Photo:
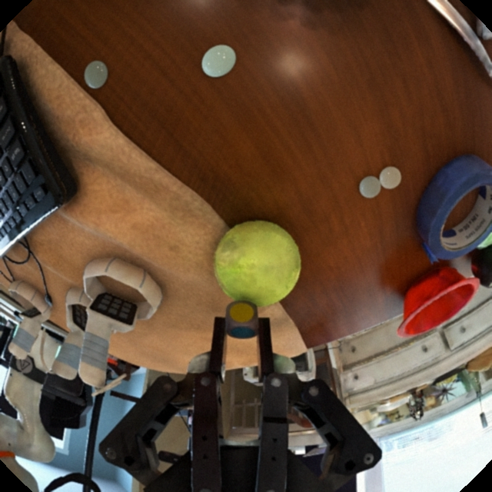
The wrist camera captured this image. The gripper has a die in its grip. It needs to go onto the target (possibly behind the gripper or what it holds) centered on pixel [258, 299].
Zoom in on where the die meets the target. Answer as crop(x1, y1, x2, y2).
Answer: crop(200, 270, 300, 370)
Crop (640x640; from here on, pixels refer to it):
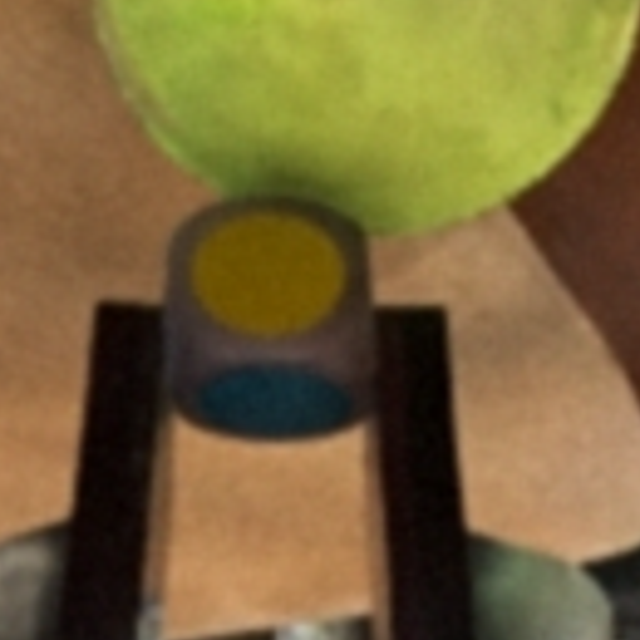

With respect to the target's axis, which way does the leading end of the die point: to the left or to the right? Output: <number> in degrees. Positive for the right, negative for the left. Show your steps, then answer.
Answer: Leading end at (270, 245)
10 mm back along its center line: (269, 326)
If it were straight, that would be at (269, 328)
The difference has a component of 0.9 px to the right
At about 9.95 px/mm, that's 0.9 / 9.95 = 0.1 mm
Its rear end leans asin(0.1 / 10) = 1° that way, so its leading end points to the left
Answer: -1

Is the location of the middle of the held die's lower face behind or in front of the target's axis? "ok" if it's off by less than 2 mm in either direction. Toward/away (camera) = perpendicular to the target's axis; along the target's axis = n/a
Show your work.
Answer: Leading end at (270, 245), target at (375, 192)
Gap along the axis ≈ 3.0 mm
Pushed straight on, it lands at (270, 220)
Its miss has a component of 26.8 px away from the viewer
Scale that way ≈ 5.08 px/mm
Offset = 26.8 / 5.08 = 5.3 mm
Answer: behind
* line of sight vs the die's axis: 56°
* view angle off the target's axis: 57°
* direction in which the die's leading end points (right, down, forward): [-0.01, -0.64, 0.77]
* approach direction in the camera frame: [0.00, -0.69, 0.73]
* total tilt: 3°
